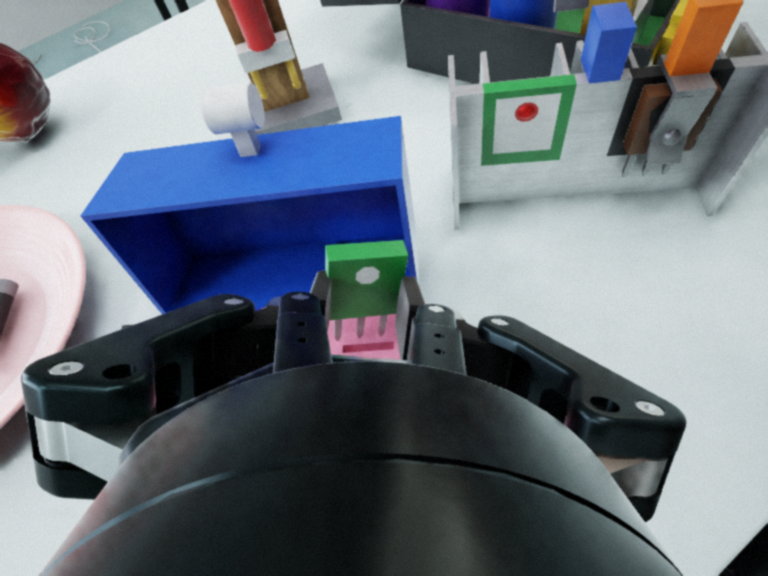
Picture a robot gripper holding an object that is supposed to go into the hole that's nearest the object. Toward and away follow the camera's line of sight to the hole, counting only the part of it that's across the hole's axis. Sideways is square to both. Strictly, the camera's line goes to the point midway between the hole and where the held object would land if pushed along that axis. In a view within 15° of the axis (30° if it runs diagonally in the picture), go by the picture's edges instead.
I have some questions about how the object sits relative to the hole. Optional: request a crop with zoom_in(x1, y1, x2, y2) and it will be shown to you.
zoom_in(260, 210, 450, 400)
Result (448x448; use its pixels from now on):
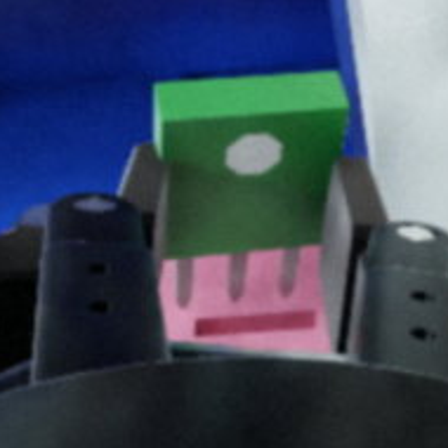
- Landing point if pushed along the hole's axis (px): [244, 324]

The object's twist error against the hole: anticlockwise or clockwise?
The twist error is anticlockwise.

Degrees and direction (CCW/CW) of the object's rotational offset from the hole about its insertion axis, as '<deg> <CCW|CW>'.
11 CCW

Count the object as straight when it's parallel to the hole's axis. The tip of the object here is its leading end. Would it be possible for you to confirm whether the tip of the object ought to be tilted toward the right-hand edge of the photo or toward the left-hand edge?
It ought to be tilted toward the right-hand edge.

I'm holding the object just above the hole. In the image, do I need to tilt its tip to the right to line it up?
Yes

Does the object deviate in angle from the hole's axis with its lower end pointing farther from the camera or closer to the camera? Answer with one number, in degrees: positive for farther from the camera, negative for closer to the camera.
-5

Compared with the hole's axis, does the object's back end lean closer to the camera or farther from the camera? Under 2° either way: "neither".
Farther
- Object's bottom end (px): [234, 301]
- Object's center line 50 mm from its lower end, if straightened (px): [171, 162]
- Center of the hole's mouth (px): [254, 323]
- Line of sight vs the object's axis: 37°

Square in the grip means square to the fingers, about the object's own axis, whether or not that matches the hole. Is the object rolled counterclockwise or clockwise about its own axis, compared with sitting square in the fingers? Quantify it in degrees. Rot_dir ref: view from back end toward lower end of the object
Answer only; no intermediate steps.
Counterclockwise, 13°

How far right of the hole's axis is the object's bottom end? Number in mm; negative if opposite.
-2.0

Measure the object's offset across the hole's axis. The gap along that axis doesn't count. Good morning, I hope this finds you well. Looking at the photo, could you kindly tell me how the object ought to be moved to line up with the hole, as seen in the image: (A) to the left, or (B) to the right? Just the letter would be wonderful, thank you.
B
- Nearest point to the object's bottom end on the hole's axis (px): [244, 300]
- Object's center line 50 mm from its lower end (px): [251, 112]
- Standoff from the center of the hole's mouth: 11.0 mm
